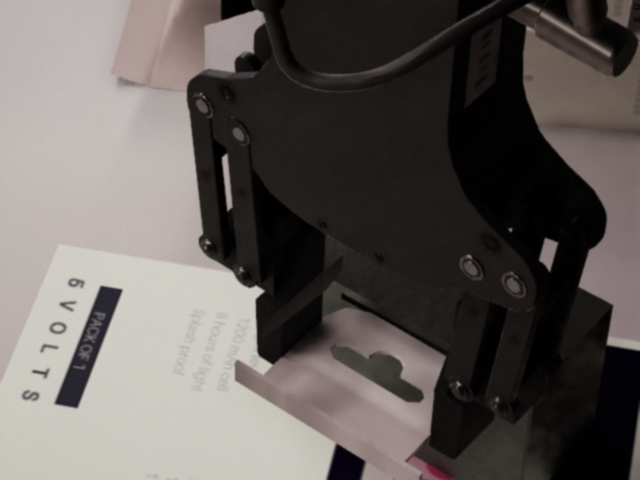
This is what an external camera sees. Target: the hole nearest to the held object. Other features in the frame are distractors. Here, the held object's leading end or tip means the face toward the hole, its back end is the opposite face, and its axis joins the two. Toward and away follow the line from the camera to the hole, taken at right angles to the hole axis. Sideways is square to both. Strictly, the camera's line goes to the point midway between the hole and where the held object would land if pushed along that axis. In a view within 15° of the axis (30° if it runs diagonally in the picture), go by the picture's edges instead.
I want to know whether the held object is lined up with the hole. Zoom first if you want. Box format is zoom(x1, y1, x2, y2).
zoom(280, 210, 550, 480)
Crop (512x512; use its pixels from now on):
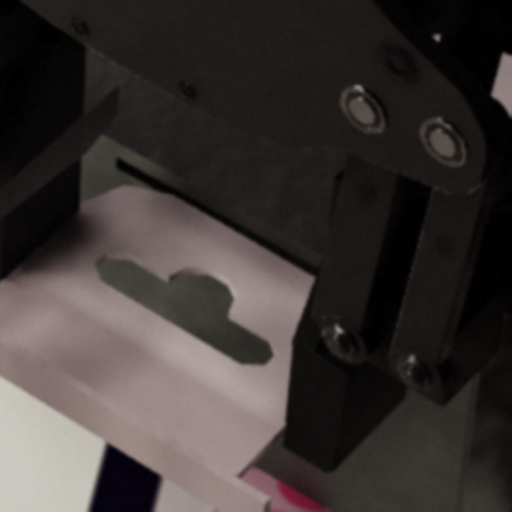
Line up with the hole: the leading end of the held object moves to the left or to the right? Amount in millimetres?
0.8 mm left
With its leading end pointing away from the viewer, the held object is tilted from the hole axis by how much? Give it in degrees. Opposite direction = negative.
-2
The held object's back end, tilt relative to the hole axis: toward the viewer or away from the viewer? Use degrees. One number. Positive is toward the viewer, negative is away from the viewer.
-2
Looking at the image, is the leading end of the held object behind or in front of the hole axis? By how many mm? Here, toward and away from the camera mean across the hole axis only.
0.0 mm
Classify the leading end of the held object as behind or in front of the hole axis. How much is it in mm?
0.0 mm
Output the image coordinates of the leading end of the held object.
(251, 244)
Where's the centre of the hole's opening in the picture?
(249, 236)
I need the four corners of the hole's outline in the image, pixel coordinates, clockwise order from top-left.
(116, 156), (388, 307), (387, 318), (116, 167)
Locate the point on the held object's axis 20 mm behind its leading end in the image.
(152, 343)
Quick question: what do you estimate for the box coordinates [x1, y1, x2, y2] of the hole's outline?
[116, 156, 388, 318]
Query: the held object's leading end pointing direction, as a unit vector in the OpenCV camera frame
[0.61, -0.57, 0.55]
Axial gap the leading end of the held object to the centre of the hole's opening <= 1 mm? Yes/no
Yes
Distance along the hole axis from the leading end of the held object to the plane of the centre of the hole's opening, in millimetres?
0.6 mm
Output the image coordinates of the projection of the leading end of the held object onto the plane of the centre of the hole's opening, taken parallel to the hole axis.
(254, 241)
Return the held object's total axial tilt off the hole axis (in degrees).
2
